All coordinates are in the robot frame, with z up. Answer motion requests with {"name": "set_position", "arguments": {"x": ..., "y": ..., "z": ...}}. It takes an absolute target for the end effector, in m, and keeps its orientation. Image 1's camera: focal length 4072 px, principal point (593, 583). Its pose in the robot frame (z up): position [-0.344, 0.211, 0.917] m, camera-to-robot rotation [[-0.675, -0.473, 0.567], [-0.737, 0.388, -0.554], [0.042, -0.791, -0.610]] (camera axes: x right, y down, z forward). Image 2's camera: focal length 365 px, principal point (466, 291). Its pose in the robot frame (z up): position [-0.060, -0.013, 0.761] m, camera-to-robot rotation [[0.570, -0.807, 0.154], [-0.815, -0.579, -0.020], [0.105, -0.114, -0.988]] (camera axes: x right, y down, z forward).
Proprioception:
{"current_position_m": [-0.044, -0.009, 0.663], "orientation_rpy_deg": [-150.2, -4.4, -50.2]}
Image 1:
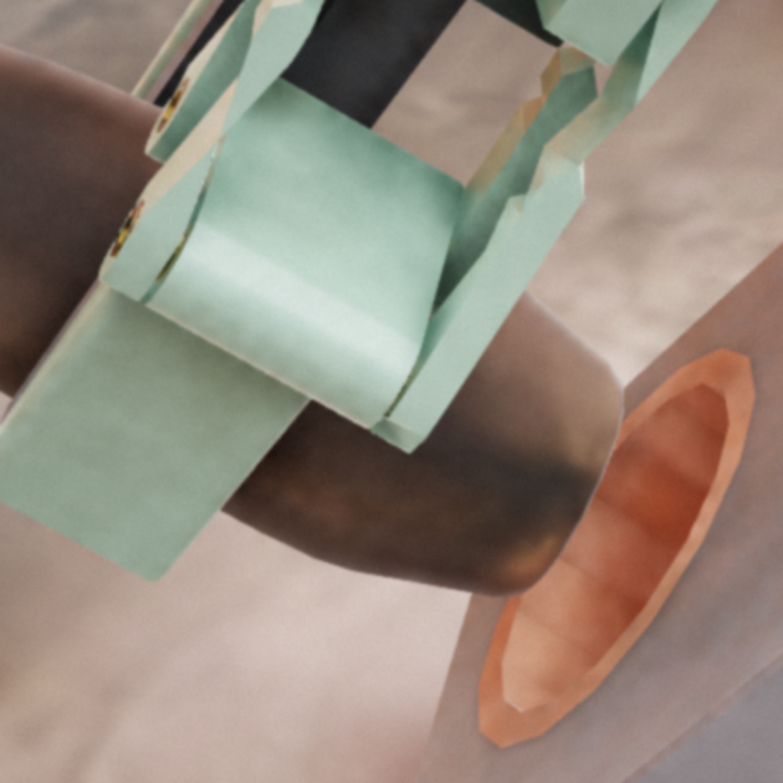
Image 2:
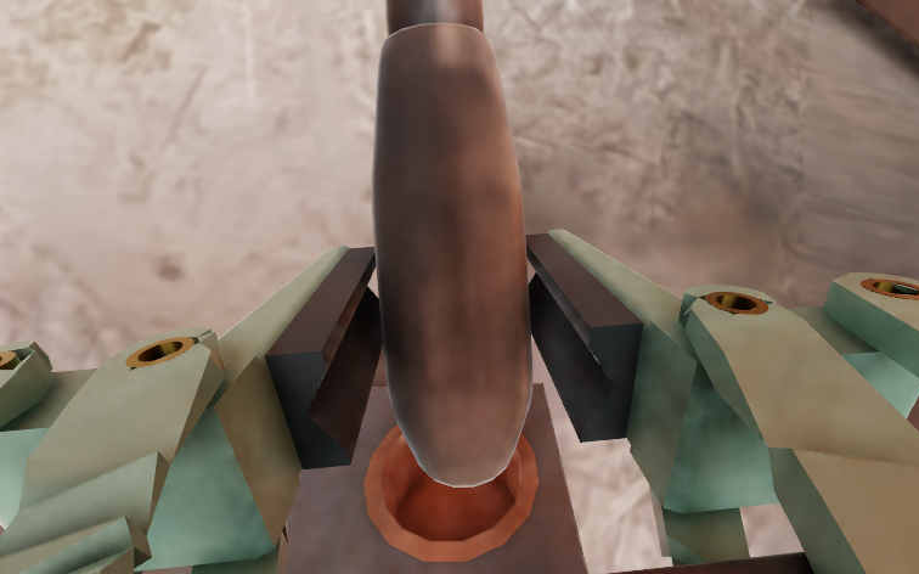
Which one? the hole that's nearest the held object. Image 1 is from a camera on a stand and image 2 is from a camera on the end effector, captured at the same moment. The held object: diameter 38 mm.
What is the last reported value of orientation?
[-150.2, -4.4, -50.2]
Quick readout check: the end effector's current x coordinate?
-0.044
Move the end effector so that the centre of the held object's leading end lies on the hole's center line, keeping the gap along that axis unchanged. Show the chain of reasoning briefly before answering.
Now at [-0.044, -0.009, 0.663]
Move by [-0.003, 0.003, 0.000]
x: -0.044 - 0.003 = -0.047
y: -0.009 + 0.003 = -0.006
z: 0.663 + 0.000 = 0.663
Final answer: {"name": "set_position", "arguments": {"x": -0.047, "y": -0.006, "z": 0.663}}
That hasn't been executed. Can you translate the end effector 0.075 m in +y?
{"name": "set_position", "arguments": {"x": -0.044, "y": 0.066, "z": 0.663}}
